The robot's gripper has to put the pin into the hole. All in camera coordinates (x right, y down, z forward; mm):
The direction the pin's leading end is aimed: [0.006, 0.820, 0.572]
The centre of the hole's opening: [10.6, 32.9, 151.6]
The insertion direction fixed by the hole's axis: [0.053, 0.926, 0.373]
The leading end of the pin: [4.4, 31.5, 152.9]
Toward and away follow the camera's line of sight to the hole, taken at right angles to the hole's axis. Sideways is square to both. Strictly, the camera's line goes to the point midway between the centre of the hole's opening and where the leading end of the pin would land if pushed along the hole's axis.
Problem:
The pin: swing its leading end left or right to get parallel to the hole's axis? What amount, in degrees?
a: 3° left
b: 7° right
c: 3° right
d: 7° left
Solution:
c
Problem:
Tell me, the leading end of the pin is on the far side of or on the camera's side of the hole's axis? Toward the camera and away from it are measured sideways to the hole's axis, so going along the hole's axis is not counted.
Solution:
Far side
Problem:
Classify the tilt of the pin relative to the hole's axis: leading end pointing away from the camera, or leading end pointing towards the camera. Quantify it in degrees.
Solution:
Away, 13°
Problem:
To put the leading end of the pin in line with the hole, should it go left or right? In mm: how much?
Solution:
Right, 6 mm
